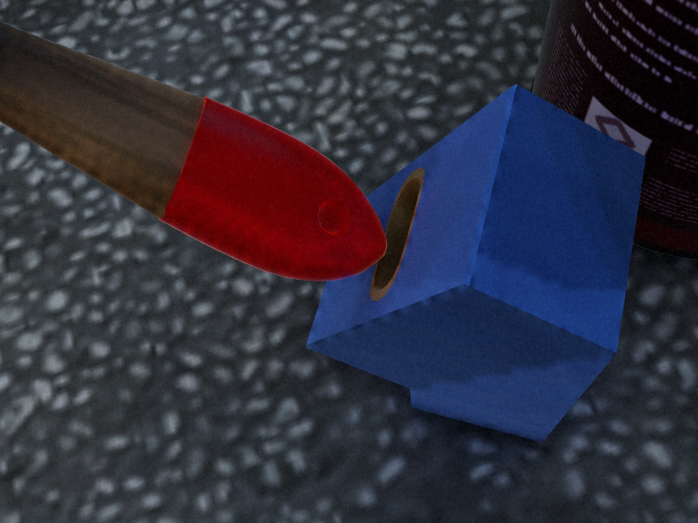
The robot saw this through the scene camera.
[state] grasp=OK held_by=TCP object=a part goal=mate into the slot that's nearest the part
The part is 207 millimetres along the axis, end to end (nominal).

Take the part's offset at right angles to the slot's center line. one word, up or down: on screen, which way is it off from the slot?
down

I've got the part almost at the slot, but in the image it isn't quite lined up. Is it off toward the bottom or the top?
bottom

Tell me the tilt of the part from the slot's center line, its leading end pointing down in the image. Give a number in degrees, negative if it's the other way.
1

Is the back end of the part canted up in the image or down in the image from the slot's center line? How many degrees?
up, 1 degree

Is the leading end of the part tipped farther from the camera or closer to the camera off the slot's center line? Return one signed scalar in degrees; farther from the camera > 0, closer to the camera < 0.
10
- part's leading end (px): [381, 252]
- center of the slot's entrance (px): [397, 232]
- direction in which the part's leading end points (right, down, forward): [0.81, 0.37, 0.46]

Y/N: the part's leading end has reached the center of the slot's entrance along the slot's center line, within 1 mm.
yes
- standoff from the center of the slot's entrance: 0.8 mm
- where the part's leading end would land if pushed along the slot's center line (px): [384, 254]
